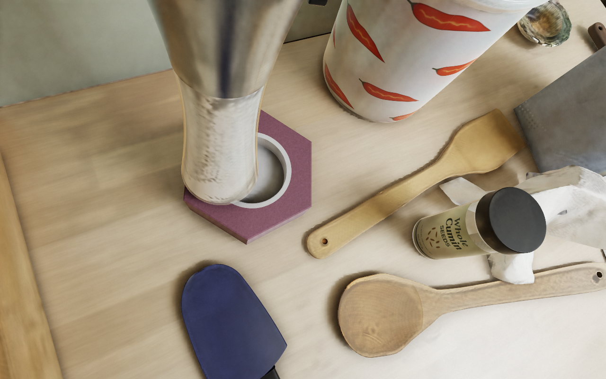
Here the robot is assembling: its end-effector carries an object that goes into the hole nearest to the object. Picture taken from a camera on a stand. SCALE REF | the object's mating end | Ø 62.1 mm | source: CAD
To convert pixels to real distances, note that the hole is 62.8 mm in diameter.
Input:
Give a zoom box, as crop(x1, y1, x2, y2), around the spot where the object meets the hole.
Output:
crop(10, 0, 370, 360)
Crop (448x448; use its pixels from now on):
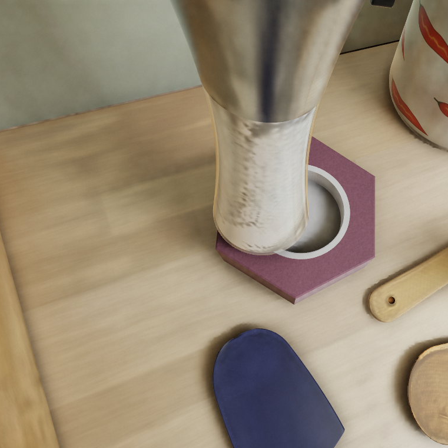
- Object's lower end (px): (262, 211)
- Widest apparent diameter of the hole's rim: 89 px
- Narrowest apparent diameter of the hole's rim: 83 px
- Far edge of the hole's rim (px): (299, 169)
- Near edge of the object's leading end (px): (262, 255)
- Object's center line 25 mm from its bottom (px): (262, 194)
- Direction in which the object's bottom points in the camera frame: [-0.24, 0.36, 0.90]
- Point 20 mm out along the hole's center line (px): (301, 200)
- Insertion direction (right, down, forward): [-0.20, 0.26, 0.94]
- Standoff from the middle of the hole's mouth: 10 mm
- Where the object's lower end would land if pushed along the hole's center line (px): (263, 216)
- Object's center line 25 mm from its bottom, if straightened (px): (260, 198)
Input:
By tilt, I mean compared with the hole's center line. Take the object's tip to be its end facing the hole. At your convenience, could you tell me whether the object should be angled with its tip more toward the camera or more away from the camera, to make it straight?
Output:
Away
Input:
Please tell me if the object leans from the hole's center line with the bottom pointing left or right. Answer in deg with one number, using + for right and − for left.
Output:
-3
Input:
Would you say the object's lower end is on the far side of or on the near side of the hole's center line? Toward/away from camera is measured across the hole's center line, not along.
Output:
Near side
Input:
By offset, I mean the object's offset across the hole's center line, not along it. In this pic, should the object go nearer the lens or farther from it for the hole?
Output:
Farther
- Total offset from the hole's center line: 26 mm
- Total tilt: 6°
